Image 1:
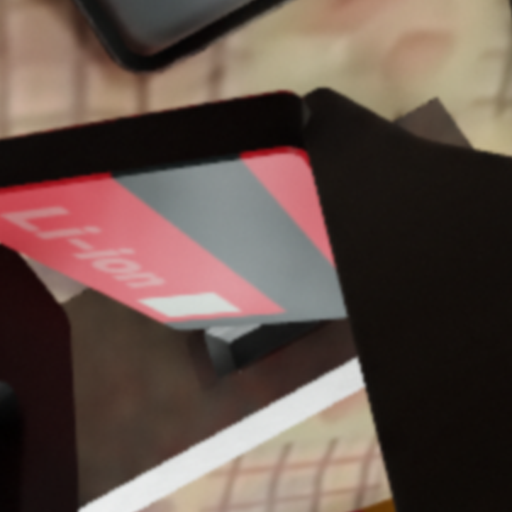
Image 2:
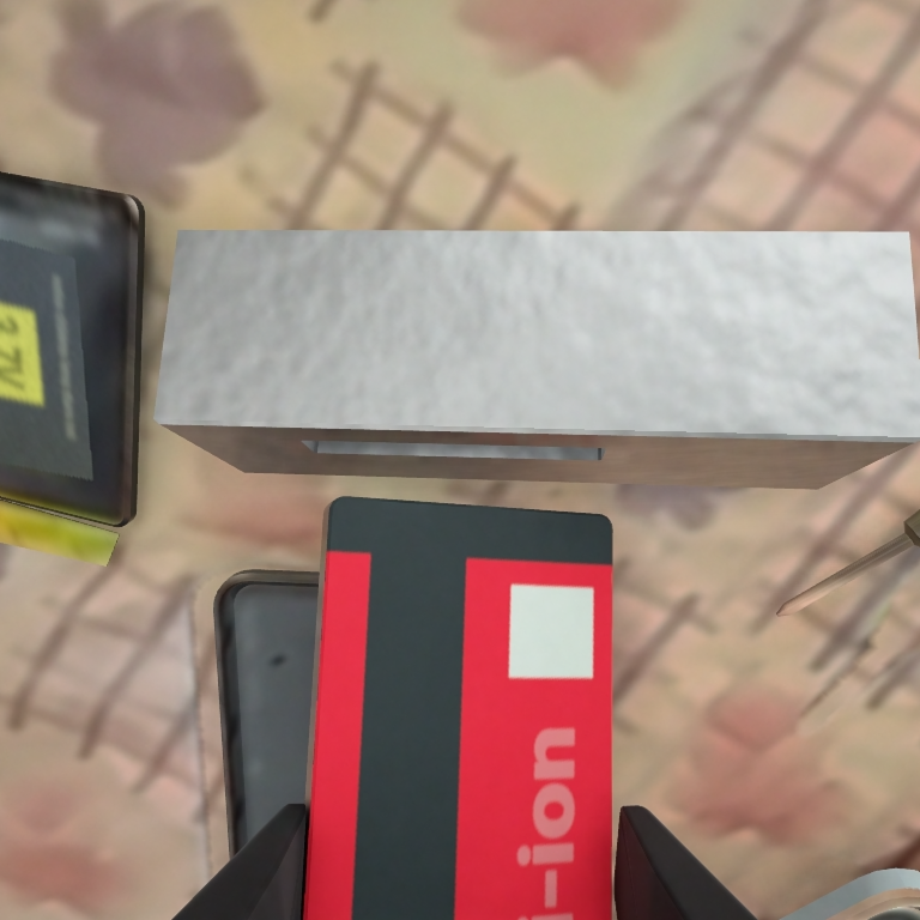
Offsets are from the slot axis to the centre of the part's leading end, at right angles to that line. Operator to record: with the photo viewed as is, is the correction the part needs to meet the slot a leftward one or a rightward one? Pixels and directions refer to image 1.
Rightward
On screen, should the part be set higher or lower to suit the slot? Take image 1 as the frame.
higher
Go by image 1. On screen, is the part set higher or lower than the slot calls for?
lower
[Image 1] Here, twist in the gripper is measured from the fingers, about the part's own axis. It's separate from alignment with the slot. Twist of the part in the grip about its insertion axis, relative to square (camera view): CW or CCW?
CW
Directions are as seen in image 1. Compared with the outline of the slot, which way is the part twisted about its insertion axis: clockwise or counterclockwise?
It's twisted clockwise.
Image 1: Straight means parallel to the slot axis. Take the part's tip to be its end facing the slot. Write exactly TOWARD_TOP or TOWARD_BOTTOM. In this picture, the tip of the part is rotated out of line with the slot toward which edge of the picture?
TOWARD_BOTTOM
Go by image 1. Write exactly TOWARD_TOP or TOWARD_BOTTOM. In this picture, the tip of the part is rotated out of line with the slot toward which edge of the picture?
TOWARD_BOTTOM
